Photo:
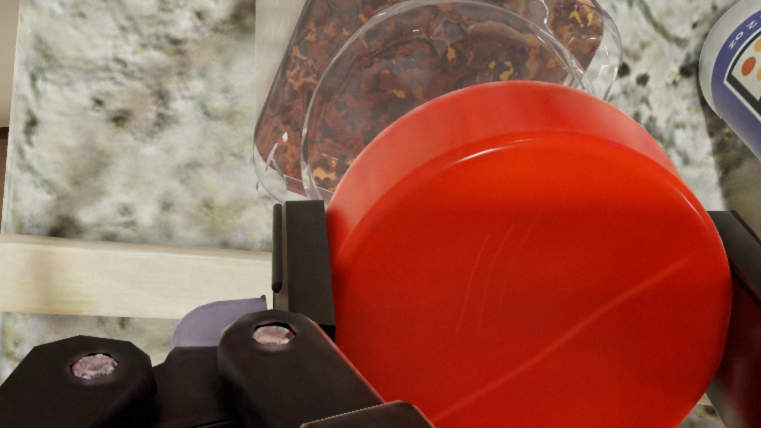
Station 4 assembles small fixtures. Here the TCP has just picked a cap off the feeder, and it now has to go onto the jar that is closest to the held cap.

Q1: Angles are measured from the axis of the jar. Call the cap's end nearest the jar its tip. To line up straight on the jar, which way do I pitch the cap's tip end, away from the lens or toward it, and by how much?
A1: Toward the lens, 4°
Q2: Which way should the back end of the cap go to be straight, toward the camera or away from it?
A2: Away from the camera, by 4°.
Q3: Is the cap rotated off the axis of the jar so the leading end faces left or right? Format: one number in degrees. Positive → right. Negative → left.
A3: 0
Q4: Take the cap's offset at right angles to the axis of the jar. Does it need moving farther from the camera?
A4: No.
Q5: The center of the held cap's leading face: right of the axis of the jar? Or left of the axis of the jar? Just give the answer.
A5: right
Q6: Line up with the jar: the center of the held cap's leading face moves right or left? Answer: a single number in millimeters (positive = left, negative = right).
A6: 2.2
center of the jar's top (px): [465, 194]
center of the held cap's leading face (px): [503, 258]
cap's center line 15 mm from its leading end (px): [520, 307]
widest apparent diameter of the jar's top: 313 px
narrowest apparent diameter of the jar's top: 275 px
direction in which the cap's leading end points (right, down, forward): [-0.05, -0.42, 0.91]
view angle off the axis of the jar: 28°
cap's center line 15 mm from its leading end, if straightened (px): [522, 312]
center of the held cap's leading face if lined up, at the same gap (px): [481, 242]
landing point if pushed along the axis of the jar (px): [485, 210]
